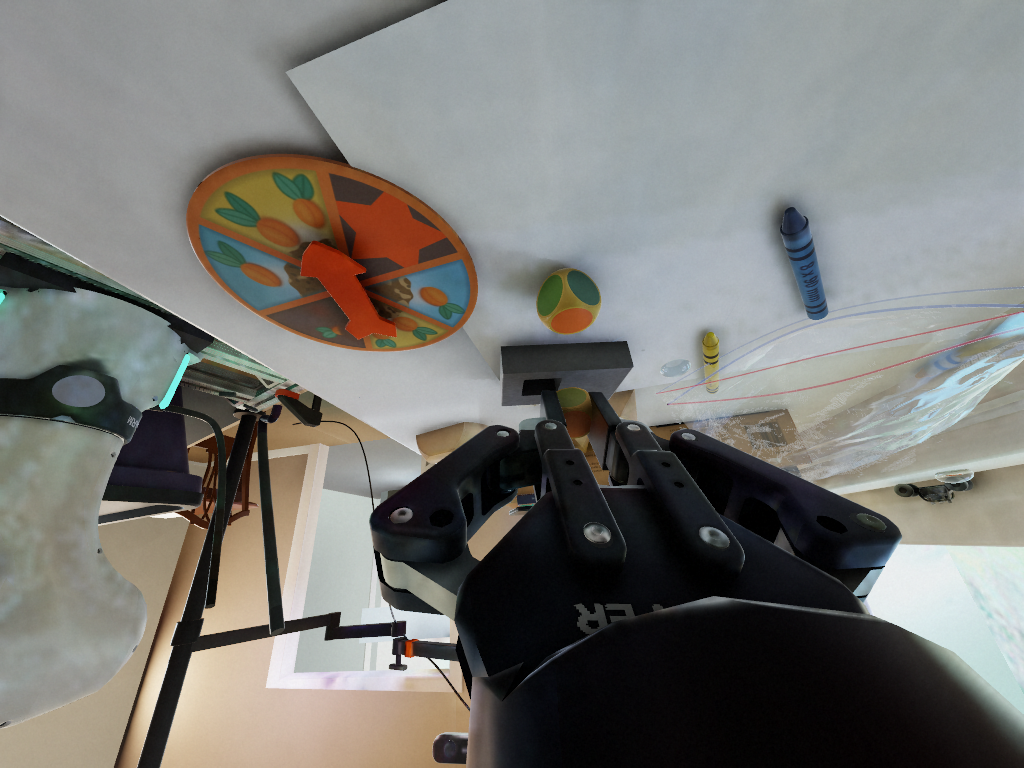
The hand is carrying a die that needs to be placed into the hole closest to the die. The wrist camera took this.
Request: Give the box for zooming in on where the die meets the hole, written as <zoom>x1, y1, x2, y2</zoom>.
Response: <zoom>460, 290, 630, 460</zoom>
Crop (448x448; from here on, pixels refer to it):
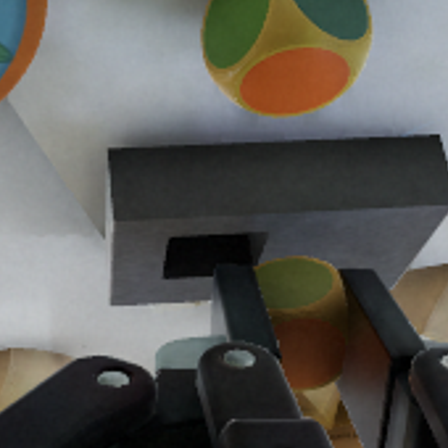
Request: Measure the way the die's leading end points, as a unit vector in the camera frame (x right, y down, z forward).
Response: [0.00, -0.52, 0.86]
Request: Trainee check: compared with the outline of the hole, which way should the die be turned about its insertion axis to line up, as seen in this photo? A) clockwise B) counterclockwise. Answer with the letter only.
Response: A
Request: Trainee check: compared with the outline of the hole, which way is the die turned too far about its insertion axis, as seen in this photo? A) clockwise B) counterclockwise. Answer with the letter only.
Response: B
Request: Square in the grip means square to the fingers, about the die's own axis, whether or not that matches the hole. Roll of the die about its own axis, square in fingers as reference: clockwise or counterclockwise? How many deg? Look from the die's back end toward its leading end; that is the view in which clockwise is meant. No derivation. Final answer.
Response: Counterclockwise, 13 degrees
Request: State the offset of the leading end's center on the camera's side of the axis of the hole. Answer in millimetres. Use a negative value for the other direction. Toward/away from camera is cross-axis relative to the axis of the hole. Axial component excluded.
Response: 6
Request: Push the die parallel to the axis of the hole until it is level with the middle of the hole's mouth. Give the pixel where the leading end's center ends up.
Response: [276, 236]
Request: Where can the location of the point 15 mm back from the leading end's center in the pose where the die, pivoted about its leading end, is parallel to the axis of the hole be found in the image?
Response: [298, 366]
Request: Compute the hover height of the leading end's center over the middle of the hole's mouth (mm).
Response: 13 mm
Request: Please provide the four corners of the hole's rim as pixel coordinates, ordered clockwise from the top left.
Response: [168, 236], [270, 231], [253, 274], [161, 279]
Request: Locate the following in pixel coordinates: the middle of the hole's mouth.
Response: [213, 256]
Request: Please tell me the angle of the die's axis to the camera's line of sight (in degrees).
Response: 35 degrees
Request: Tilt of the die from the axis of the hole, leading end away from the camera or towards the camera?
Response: Away
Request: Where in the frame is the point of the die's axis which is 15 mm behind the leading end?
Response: [298, 340]
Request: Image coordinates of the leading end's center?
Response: [286, 295]
